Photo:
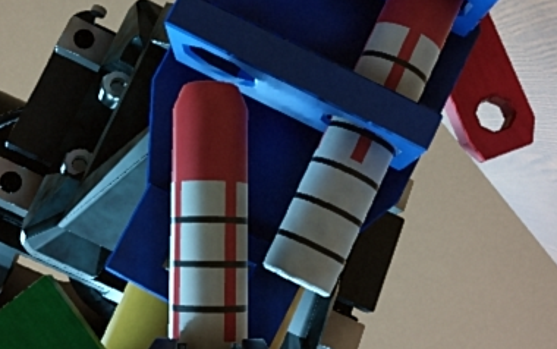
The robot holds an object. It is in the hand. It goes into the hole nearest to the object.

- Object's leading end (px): (210, 85)
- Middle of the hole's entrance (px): (220, 65)
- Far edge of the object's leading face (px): (208, 91)
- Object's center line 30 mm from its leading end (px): (208, 338)
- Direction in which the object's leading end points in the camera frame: [0.01, -0.99, 0.15]
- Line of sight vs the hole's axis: 78°
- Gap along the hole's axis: 4.1 mm
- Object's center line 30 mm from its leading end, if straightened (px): (96, 311)
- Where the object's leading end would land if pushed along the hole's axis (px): (225, 56)
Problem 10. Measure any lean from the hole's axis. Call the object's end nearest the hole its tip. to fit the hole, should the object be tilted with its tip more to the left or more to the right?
right
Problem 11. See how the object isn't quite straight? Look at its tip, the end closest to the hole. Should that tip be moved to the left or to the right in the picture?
Right
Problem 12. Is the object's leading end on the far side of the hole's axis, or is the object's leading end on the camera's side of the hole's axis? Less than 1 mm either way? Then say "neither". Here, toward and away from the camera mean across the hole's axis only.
Camera's side
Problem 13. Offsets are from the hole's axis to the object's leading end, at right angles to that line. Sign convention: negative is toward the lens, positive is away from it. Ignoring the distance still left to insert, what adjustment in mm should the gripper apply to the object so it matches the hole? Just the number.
6.6
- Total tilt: 26°
